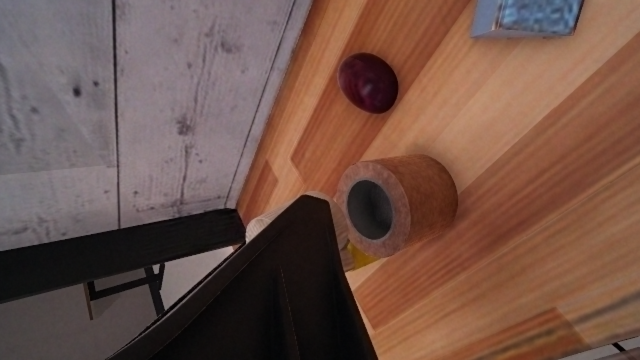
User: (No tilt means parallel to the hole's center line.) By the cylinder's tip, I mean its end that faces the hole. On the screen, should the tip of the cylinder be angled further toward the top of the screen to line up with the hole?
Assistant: No

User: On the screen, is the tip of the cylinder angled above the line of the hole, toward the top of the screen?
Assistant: Yes

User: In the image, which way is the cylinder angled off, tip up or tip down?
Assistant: Tip up

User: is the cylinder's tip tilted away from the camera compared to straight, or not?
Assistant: yes

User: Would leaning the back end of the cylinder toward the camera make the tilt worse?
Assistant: Yes

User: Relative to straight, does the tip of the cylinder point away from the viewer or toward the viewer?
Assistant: away
